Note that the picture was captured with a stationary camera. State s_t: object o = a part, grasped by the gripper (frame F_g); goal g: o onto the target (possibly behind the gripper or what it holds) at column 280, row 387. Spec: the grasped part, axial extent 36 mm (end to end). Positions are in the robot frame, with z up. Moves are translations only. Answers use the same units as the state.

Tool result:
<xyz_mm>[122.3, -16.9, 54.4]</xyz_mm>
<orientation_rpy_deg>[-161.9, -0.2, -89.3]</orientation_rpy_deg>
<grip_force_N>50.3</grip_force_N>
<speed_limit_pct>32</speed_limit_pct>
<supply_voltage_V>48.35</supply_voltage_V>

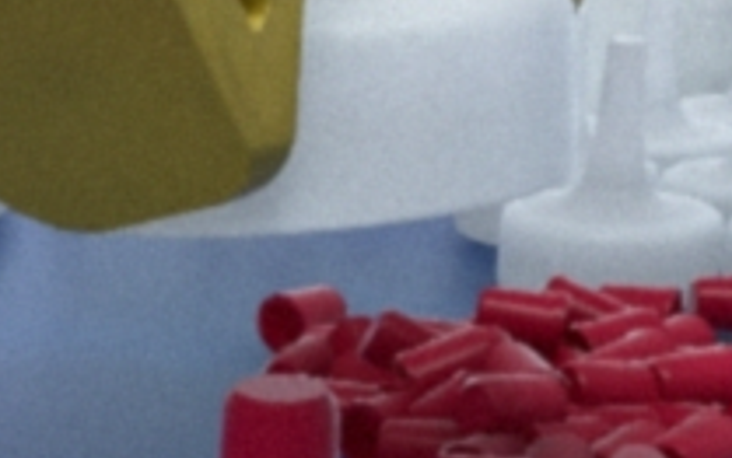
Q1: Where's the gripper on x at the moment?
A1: 122.3

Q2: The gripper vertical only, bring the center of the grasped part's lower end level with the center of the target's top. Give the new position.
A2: [122.3, -16.9, 41.8]

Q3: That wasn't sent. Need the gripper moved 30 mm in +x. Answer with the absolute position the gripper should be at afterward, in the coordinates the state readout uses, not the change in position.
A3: [152.3, -16.9, 54.4]
